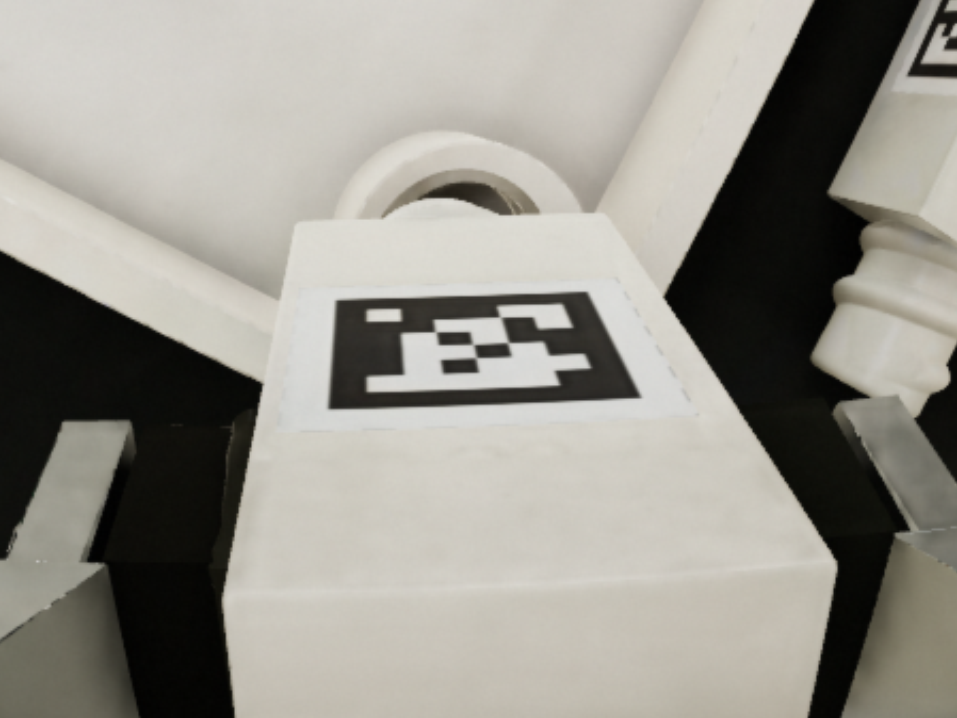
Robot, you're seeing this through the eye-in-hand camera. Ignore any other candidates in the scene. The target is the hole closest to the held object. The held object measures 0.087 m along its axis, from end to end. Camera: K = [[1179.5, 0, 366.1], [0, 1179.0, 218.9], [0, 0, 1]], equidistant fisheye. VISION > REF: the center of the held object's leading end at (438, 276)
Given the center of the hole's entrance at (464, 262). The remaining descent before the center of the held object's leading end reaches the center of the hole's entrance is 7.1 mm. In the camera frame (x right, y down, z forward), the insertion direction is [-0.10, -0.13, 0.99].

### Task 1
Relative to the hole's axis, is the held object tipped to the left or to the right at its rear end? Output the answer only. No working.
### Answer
left
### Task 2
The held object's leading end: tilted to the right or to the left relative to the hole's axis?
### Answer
right
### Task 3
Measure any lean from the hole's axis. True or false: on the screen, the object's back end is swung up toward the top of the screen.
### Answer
False
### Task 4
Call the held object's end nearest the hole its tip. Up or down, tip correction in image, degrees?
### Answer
Down 9°
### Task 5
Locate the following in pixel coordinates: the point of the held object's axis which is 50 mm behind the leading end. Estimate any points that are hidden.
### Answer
(474, 480)
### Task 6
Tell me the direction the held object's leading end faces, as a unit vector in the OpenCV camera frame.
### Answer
[0.00, -0.28, 0.96]
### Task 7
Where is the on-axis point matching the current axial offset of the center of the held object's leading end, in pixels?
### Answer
(474, 272)
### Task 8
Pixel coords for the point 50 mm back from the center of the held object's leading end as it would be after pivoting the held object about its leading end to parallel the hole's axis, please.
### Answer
(537, 388)
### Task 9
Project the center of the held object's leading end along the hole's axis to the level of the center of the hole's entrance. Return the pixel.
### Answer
(429, 266)
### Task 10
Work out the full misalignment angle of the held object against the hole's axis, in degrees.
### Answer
10°
